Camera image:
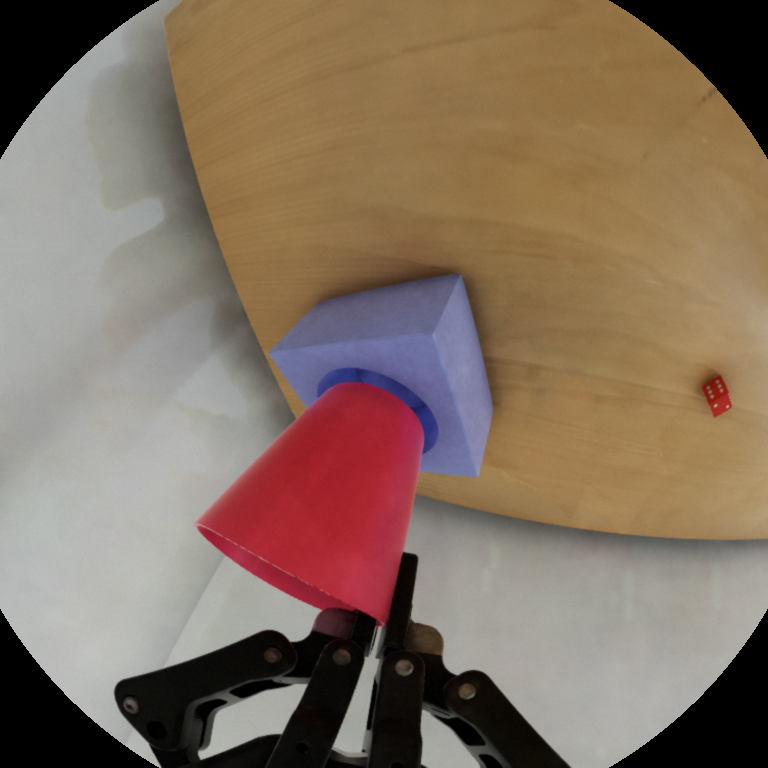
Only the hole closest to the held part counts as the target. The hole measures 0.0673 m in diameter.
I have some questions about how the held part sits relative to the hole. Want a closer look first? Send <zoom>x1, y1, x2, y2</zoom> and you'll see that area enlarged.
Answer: <zoom>200, 310, 530, 640</zoom>
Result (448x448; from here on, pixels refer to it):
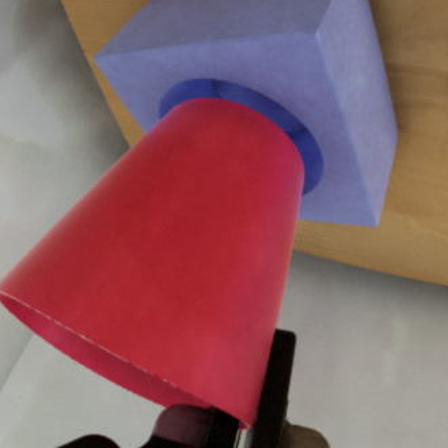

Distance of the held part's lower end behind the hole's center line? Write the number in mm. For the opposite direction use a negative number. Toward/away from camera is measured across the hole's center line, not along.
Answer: 0

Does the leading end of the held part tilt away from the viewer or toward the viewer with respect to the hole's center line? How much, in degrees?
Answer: Away, 7 deg

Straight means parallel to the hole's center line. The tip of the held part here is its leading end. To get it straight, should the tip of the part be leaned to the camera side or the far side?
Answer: Lean it 7° to the camera side.
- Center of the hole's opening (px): (237, 147)
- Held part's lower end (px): (230, 158)
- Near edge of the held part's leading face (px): (256, 109)
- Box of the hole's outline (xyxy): [158, 78, 323, 199]
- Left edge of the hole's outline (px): (159, 105)
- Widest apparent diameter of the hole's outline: 179 px
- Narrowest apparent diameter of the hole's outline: 99 px
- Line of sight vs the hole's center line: 57 deg
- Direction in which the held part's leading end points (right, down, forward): [0.33, -0.60, 0.73]
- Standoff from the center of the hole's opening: 6 mm
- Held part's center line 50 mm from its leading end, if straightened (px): (166, 277)
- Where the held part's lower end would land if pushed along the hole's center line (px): (236, 146)
